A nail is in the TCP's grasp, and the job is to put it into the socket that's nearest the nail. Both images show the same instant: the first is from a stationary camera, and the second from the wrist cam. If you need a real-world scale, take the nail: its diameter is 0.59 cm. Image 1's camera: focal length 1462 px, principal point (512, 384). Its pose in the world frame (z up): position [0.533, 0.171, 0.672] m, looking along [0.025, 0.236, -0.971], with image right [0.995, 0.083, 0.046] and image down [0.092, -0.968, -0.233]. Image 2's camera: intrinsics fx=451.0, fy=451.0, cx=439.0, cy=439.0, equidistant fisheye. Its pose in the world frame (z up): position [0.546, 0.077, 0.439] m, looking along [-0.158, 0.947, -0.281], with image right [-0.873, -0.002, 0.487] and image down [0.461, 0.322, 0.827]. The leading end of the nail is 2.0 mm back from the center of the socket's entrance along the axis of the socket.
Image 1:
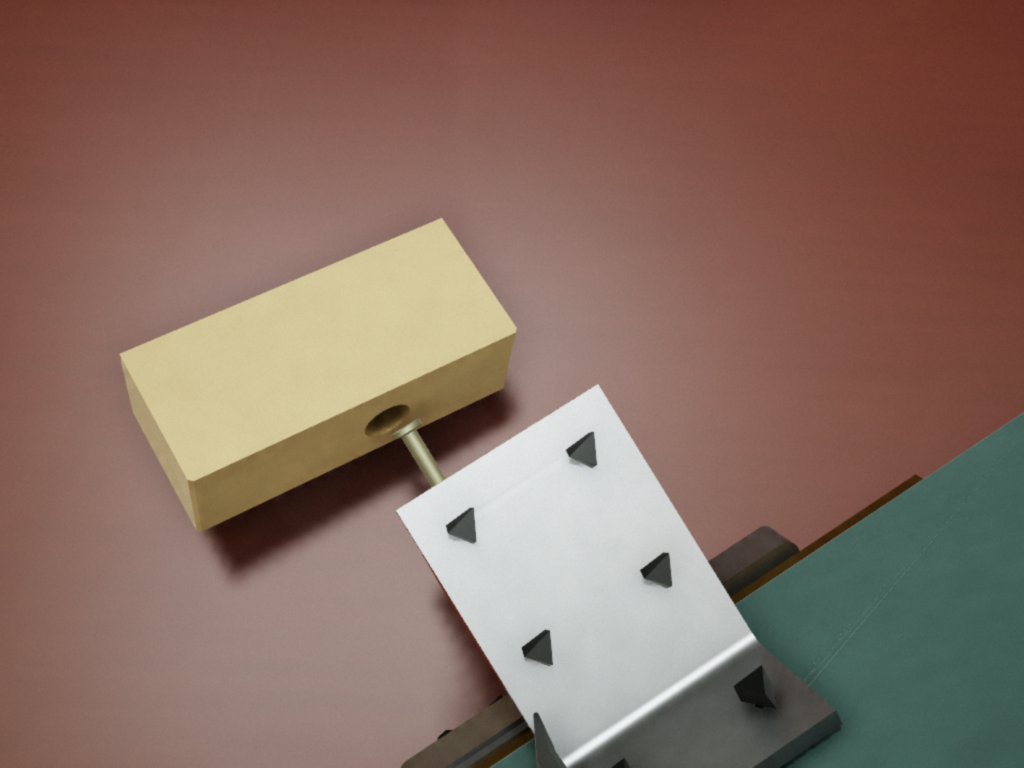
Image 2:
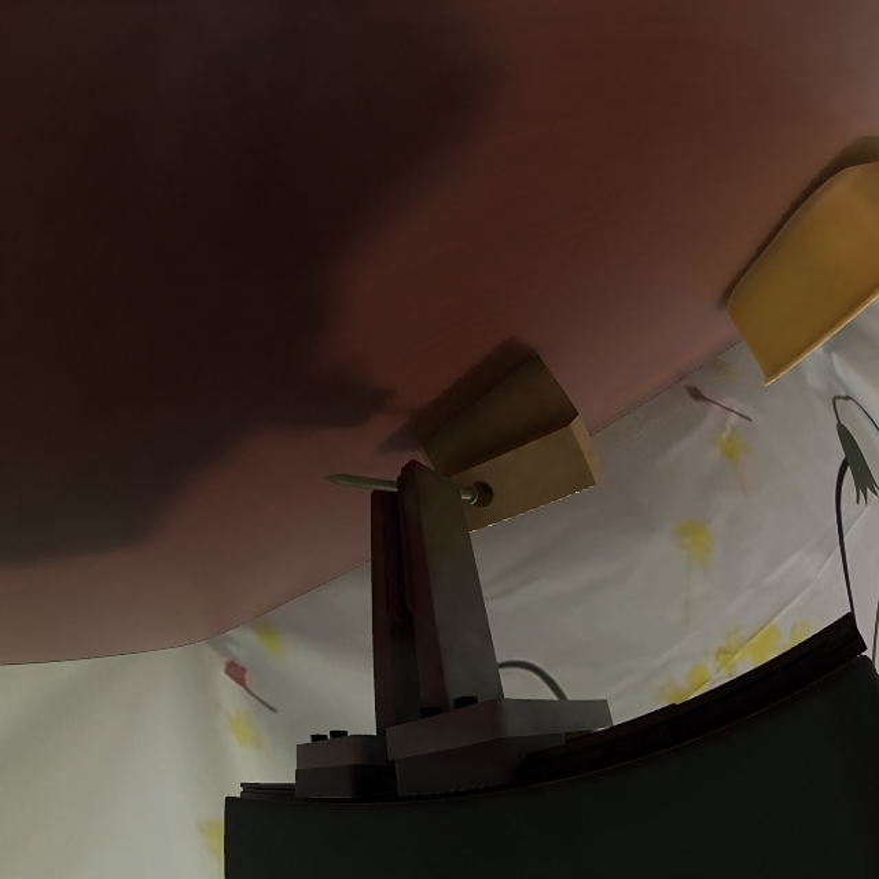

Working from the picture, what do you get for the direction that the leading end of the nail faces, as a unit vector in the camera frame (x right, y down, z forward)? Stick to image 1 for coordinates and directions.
[-0.52, -0.85, -0.05]
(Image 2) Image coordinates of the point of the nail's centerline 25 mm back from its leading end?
(420, 489)
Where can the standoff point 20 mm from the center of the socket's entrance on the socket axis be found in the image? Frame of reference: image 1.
(443, 512)
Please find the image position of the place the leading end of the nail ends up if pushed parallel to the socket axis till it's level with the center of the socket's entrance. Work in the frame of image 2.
(472, 493)
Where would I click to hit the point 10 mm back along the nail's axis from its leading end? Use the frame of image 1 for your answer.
(434, 475)
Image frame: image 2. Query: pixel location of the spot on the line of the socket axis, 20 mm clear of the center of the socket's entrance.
(458, 513)
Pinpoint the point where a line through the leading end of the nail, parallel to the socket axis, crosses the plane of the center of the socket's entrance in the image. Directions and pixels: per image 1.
(399, 418)
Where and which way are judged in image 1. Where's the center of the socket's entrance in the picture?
(387, 420)
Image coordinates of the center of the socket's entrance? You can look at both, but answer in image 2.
(480, 494)
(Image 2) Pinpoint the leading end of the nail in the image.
(470, 495)
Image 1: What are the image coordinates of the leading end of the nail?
(404, 427)
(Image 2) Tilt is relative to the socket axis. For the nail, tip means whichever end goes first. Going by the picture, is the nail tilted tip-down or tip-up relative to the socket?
tip-down
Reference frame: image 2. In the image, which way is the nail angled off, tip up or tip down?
Tip down
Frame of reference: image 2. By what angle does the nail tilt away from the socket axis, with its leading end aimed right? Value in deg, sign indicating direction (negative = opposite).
17
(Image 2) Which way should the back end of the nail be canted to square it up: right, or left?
It should be canted right.
